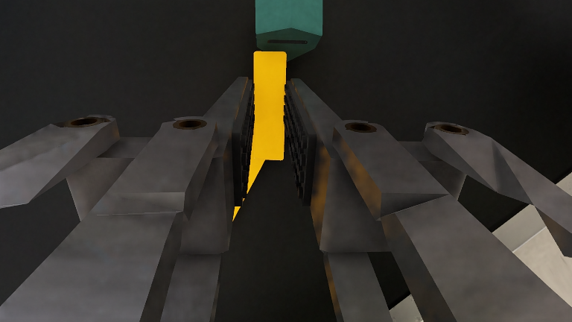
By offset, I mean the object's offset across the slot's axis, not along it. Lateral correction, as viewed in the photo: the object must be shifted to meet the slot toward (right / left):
Right

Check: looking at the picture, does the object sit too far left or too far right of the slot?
Too far left

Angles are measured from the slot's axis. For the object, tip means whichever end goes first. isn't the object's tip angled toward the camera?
yes

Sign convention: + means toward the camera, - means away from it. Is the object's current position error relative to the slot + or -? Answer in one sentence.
The error is -.
